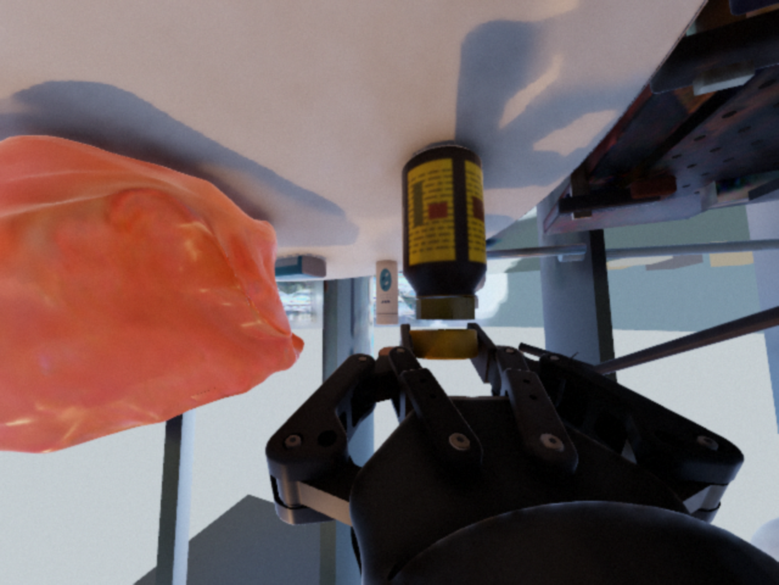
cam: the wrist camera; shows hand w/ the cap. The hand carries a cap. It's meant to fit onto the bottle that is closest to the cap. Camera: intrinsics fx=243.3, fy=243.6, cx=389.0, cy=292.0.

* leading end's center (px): [441, 329]
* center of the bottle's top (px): [445, 319]
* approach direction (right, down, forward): [-0.01, -1.00, 0.09]
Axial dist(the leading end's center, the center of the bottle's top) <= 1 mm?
no
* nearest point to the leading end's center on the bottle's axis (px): [445, 329]
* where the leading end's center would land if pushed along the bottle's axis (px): [441, 319]
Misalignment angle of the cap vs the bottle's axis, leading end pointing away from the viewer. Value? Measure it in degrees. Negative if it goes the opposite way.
3
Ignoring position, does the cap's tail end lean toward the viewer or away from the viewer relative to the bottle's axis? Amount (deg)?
3° toward
